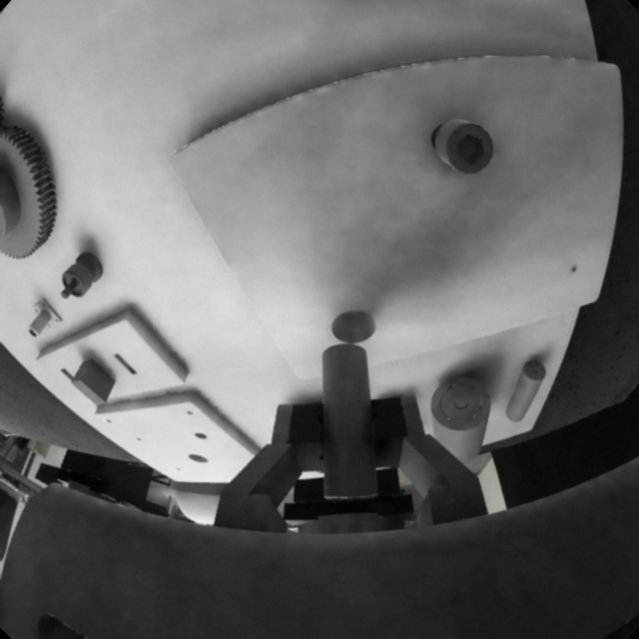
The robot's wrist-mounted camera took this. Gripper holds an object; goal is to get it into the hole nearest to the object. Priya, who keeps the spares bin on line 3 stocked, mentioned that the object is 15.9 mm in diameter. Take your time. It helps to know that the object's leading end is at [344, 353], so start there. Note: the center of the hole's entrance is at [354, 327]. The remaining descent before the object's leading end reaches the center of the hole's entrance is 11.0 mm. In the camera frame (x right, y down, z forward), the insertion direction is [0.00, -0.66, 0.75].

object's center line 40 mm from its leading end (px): [349, 468]
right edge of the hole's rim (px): [376, 325]
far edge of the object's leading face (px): [345, 363]
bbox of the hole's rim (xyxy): [332, 310, 375, 343]
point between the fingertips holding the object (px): [347, 409]
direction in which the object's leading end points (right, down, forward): [-0.01, -0.83, 0.56]
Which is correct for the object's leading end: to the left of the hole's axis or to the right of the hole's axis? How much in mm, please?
left, 4.5 mm
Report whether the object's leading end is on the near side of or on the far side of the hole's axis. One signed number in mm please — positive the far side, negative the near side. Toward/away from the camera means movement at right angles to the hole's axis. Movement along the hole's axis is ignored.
1.9
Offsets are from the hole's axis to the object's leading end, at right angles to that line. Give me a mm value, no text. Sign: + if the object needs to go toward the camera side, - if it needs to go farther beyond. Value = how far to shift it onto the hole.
1.9
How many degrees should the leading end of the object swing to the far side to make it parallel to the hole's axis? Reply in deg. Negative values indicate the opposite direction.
14
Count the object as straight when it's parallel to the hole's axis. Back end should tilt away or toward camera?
toward
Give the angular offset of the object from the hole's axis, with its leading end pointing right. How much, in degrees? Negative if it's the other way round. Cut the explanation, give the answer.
1
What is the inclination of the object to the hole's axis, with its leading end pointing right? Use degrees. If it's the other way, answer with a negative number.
1
